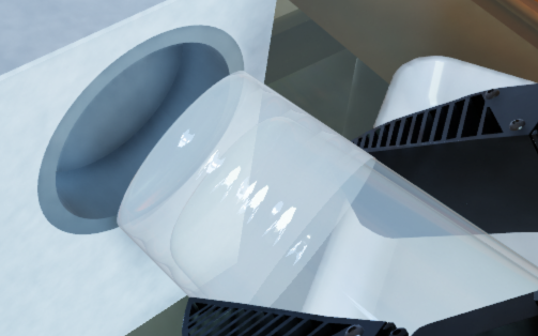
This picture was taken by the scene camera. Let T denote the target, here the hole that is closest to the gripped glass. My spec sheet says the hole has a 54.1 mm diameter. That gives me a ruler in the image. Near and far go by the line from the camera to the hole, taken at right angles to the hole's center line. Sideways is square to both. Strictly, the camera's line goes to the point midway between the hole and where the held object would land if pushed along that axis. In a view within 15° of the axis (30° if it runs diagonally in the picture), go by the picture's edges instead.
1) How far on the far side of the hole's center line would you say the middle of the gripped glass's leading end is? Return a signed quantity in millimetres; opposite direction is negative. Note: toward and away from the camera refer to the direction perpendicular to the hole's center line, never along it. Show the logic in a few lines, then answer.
Leading end at (182, 147), hole at (147, 132)
Gap along the axis ≈ 8.7 mm
Pushed straight in, it lands at (160, 126)
Its miss has a component of 5.2 px further from the camera
Scale that way ≈ 2.12 px/mm
Offset = 5.2 / 2.12 = 2.5 mm
Answer: 2.5

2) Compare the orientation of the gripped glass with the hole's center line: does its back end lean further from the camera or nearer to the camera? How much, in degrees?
17° further

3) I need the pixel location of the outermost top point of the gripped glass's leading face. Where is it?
(245, 71)

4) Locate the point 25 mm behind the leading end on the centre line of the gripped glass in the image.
(259, 210)

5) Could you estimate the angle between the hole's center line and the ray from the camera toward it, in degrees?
58

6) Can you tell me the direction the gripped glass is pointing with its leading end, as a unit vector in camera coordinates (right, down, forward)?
[-0.77, -0.59, 0.23]

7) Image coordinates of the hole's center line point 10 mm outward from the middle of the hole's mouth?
(172, 156)

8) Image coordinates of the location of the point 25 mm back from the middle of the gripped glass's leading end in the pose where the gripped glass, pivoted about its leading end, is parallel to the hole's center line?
(248, 210)

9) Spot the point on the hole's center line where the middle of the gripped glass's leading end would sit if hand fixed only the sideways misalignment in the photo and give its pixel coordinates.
(168, 153)
